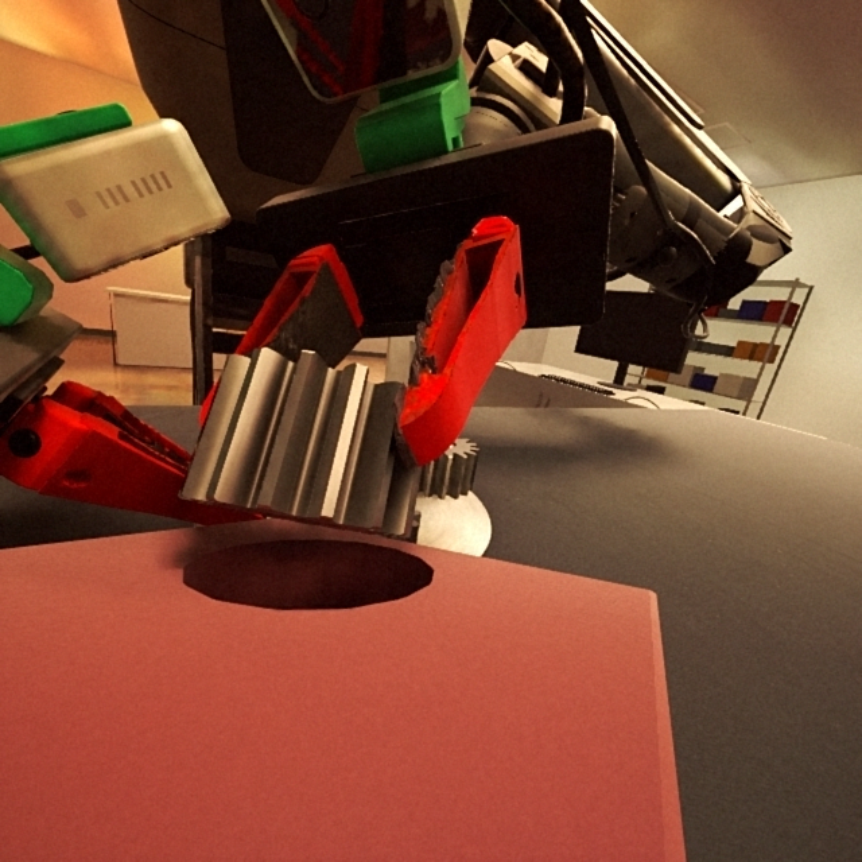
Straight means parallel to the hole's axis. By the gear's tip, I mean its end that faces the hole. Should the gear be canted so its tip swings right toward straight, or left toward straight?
Right
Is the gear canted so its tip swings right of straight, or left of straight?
Left
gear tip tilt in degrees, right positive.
-8
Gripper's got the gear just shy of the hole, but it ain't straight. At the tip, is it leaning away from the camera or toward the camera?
Toward
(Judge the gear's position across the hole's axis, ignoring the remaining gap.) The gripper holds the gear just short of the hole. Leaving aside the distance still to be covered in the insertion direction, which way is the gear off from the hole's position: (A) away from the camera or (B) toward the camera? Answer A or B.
A
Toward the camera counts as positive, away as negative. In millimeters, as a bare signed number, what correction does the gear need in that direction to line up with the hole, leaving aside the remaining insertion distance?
2
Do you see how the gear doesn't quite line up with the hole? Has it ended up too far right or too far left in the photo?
It's ended up too far left.
